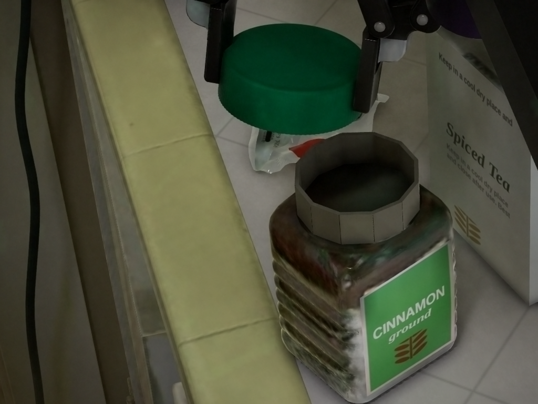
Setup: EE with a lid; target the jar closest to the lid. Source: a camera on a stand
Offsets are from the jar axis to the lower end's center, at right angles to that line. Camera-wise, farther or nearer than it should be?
Nearer
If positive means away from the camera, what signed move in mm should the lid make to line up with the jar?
+1.1 mm
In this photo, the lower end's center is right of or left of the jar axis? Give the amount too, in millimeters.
Left, 27.6 mm
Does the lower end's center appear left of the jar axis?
Yes
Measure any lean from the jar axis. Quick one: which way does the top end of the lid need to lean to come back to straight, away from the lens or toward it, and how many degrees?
Toward the lens, 10°
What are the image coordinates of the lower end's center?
(290, 97)
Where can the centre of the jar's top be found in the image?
(356, 172)
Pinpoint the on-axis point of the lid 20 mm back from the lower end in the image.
(294, 59)
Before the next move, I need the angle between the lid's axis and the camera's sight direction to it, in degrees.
61°
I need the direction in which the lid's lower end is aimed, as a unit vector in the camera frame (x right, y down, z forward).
[-0.08, 0.84, 0.54]
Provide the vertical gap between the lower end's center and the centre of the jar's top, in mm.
49.5 mm
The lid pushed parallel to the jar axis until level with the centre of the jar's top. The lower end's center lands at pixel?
(298, 178)
